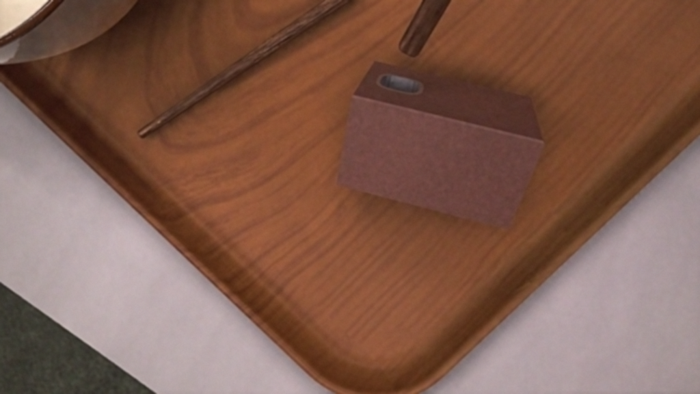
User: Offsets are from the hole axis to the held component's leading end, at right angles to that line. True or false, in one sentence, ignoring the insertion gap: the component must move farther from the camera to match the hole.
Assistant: True, it must move farther from the camera.
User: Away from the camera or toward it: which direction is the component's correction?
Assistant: Away from the camera.
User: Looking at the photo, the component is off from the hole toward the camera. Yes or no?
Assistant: Yes
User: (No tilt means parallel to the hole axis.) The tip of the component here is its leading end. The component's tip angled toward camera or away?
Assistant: away
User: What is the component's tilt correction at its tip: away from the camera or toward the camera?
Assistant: The tip needs 15° toward the camera.
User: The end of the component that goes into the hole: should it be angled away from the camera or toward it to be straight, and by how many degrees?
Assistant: Toward the camera, 15°
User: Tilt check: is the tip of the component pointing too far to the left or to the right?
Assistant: left
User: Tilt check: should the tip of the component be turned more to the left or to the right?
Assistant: right
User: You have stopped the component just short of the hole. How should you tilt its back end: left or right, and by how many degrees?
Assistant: Left, 16°
